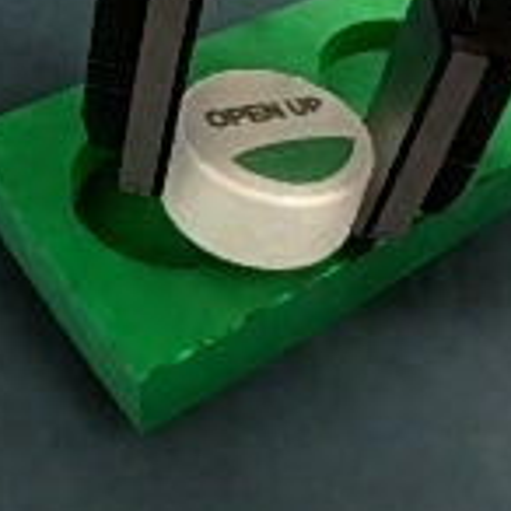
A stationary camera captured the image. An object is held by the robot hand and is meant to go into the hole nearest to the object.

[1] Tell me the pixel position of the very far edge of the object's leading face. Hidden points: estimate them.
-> x=258, y=132

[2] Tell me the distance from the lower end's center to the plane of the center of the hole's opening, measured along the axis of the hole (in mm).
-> 3 mm

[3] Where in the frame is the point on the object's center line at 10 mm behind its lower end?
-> x=271, y=148

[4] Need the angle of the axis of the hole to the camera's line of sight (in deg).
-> 43.9°

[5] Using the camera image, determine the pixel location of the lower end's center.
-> x=257, y=194

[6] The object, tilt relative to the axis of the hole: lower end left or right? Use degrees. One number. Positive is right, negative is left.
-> -7.6

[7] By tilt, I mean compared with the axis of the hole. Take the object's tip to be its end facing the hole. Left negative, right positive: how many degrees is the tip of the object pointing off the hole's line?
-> -7.6°

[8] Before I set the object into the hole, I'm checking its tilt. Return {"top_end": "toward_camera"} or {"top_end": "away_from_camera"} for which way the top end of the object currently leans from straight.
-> {"top_end": "away_from_camera"}

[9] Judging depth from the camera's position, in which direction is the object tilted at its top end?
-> Away from the camera's position

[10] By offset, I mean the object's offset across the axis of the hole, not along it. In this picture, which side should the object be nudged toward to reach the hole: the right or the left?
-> It should be nudged toward the left.

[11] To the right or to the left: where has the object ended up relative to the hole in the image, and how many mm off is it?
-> To the right, 13 mm

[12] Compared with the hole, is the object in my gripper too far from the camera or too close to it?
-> It's too close to the camera.

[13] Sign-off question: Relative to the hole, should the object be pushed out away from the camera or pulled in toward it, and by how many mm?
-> Out away from the camera, 4 mm

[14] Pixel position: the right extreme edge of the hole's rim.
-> x=291, y=189

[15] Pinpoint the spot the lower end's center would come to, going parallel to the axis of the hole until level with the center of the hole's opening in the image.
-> x=255, y=206

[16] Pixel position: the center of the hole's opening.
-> x=180, y=180
